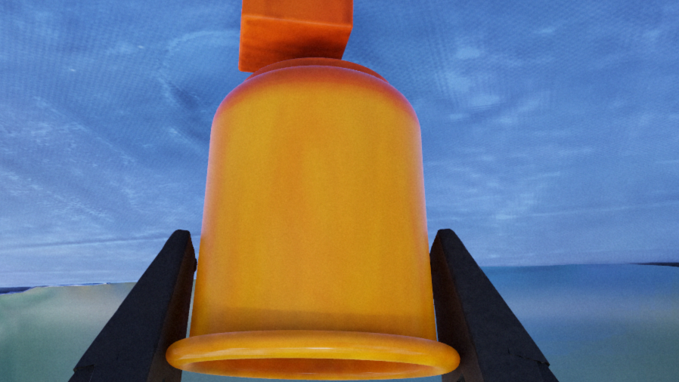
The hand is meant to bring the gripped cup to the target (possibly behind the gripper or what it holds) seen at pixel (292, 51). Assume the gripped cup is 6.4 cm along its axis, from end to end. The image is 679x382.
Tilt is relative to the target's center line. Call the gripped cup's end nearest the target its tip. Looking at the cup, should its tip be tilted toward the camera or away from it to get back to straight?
toward
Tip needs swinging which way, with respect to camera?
Toward the camera.
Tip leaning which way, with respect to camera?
Away from the camera.
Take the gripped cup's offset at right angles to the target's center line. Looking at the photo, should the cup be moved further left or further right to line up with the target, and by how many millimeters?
Further left, 6.3 mm
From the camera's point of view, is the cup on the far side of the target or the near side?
The far side
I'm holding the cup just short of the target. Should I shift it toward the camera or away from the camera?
I should shift it toward the camera.
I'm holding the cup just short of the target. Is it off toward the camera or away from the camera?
It's off away from the camera.
